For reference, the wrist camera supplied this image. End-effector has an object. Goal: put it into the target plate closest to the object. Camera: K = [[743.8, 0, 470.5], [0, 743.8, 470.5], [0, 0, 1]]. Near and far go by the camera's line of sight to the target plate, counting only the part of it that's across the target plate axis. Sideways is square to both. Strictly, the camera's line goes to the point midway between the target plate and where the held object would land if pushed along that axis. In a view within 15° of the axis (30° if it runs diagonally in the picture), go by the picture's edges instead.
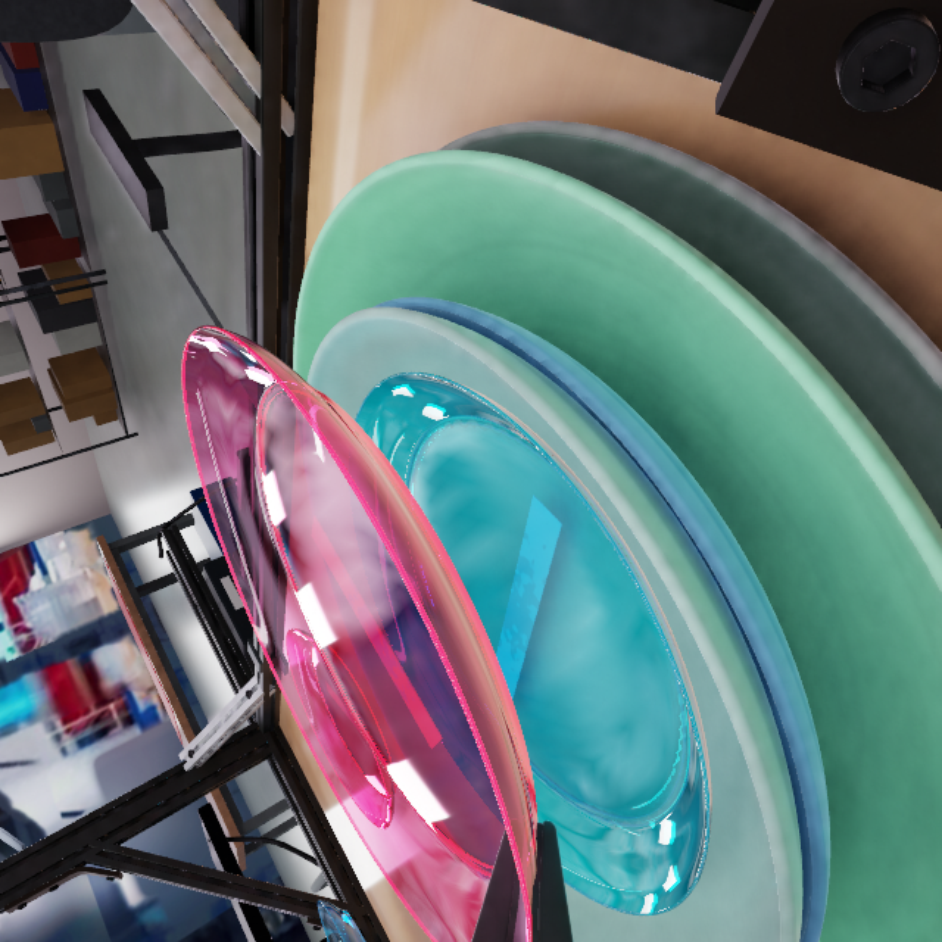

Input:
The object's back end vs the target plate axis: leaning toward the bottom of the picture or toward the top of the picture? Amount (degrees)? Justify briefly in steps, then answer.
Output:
Leading end at (372, 627)
10 mm back along its center line: (336, 647)
If it were straight, that would be at (336, 646)
The difference has a component of 0.2 px toward the bottom of the picture
At about 4.25 px/mm, that's 0.2 / 4.25 = 0.0 mm
Its back end leans asin(0.0 / 10) = 0° that way
Final answer: 0°

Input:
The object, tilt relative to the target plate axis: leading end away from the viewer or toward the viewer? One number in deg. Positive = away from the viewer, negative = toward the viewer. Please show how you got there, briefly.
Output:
Leading end at (372, 627)
10 mm back along its center line: (336, 647)
If it were straight, that would be at (336, 646)
The difference has a component of 0.3 px away from the viewer
At about 1.09 px/mm, that's 0.3 / 1.09 = 0.3 mm
Its back end leans asin(0.3 / 10) = 2° that way, so its leading end points toward the viewer
Final answer: -2

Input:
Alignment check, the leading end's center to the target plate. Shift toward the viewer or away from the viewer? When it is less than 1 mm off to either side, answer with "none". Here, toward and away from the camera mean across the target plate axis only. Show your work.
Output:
Leading end at (372, 627), target plate at (467, 667)
Gap along the axis ≈ 24.3 mm
Pushed straight in, it lands at (454, 586)
Its miss has a component of 26.0 px toward the viewer
Scale that way ≈ 1.46 px/mm
Offset = 26.0 / 1.46 = 17.8 mm
Final answer: away
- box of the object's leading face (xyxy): [258, 375, 543, 883]
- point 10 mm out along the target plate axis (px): (437, 684)
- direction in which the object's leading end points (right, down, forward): [0.81, -0.36, 0.46]
